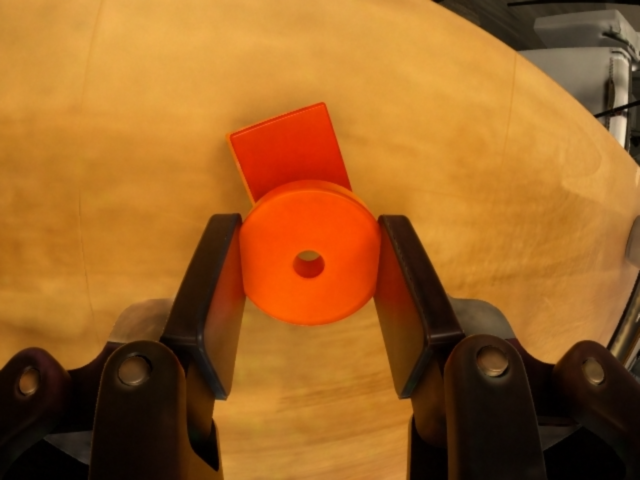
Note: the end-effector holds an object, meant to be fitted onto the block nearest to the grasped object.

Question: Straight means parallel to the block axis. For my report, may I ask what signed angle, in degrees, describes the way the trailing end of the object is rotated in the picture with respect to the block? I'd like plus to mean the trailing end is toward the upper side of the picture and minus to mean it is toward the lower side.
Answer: -2°
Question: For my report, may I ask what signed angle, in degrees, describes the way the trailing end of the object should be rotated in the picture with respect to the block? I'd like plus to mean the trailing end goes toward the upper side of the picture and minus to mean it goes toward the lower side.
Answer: +2°
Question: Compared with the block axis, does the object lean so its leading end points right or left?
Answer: right
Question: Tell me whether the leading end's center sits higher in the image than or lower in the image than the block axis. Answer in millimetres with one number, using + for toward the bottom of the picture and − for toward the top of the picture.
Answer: 18.7
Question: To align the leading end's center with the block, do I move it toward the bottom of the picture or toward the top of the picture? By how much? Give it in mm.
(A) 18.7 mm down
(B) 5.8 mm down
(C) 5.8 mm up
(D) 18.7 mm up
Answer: D
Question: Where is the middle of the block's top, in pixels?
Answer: [298, 172]
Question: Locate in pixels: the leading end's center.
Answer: [310, 248]
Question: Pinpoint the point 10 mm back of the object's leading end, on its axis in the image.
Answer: [310, 265]
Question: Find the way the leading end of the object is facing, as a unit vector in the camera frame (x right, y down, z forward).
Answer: [-0.04, -0.38, 0.92]
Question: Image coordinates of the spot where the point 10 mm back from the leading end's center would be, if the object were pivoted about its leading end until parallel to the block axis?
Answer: [323, 262]
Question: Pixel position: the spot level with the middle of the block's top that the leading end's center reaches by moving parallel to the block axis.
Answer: [300, 236]
